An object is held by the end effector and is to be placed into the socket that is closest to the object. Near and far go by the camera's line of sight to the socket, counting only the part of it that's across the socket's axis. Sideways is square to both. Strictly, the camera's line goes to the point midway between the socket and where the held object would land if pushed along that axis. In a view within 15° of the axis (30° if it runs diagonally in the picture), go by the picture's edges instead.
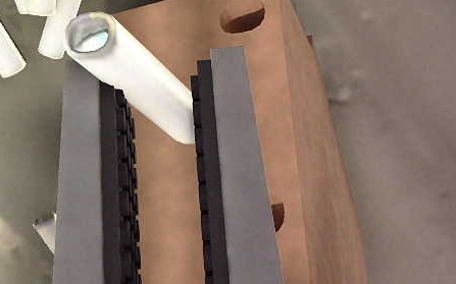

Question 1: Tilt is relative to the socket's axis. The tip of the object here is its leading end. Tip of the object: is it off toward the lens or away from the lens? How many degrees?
Away from the lens, 13°
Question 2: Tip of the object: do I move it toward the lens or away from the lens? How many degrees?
Toward the lens, 13°
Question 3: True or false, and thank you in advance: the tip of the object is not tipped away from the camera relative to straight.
False
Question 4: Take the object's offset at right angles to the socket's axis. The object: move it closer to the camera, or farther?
Farther
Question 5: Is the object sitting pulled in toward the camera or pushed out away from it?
Pulled in toward the camera, 4.0 mm.
